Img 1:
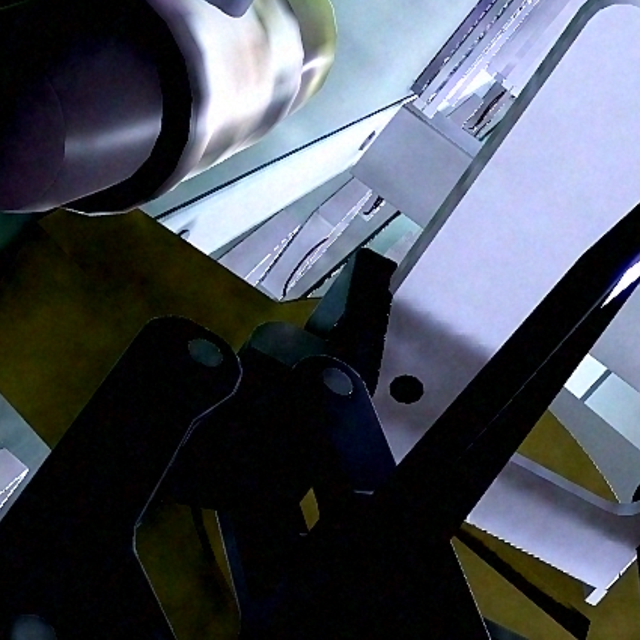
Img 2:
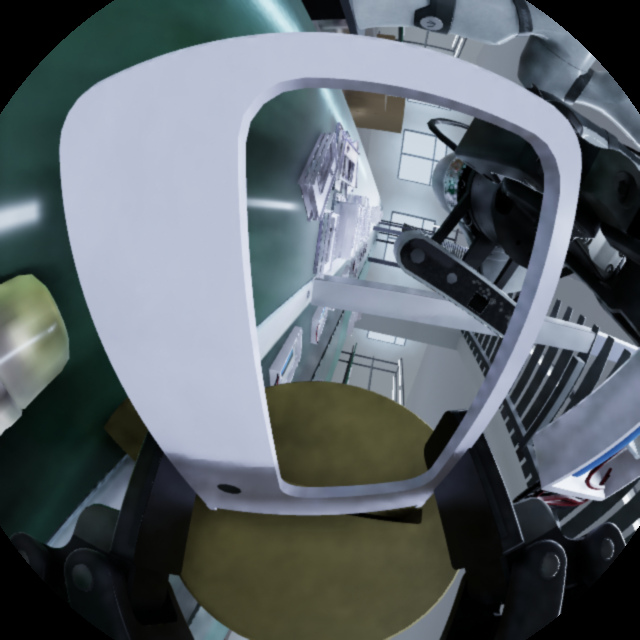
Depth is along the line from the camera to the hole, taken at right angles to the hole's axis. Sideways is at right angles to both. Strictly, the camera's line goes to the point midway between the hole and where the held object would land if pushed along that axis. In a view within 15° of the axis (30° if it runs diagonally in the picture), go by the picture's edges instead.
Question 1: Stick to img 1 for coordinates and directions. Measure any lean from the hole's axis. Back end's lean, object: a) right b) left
b

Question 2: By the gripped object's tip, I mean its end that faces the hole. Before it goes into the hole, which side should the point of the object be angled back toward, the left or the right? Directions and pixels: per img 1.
It should be angled back toward the left.

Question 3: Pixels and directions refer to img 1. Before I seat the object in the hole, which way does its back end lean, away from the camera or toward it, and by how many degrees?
Away from the camera, by 3 degrees.

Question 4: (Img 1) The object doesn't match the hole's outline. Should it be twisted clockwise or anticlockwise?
clockwise

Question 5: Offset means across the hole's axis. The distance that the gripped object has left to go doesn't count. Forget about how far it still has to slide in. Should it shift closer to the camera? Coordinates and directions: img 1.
No

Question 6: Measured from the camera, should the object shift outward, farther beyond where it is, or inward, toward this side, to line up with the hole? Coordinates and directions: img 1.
Outward
